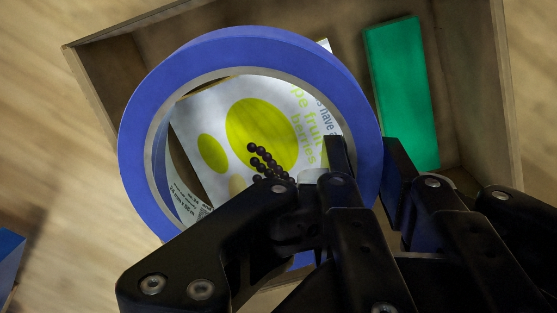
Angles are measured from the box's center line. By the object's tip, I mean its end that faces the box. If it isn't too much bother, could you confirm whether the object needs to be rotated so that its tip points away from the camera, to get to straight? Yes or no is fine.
Yes
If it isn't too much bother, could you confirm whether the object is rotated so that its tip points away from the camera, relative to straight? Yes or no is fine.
No
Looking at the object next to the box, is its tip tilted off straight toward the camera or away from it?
Its tip is tilted off toward the camera.
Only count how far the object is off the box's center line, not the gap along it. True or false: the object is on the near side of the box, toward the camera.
True
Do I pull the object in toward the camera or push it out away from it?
Push it out away from the camera, 2.7 mm.
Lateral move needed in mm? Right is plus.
26.6 mm
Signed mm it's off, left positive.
26.6 mm
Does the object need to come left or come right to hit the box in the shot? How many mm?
Right, 26.6 mm
